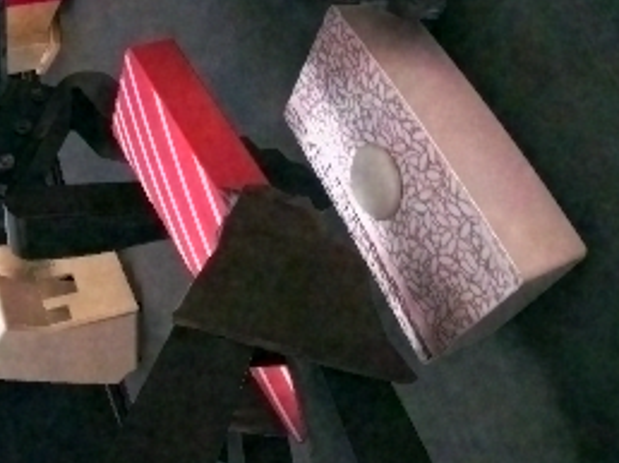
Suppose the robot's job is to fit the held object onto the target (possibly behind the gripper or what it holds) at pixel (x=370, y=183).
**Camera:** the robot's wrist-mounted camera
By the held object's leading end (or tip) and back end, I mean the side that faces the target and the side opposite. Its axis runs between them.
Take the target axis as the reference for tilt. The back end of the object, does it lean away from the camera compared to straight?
No
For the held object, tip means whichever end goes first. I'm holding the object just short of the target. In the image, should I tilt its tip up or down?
Down
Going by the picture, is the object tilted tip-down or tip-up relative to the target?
tip-up
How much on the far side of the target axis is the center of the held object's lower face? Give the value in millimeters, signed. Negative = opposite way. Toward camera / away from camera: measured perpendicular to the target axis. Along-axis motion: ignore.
2.4
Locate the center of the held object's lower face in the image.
(250, 221)
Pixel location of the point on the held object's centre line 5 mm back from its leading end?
(227, 229)
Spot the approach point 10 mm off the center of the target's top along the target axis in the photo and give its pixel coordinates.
(329, 192)
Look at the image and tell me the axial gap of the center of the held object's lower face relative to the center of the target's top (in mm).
26.4
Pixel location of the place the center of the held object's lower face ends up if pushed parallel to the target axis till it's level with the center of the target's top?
(365, 193)
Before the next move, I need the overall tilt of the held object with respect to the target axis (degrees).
8
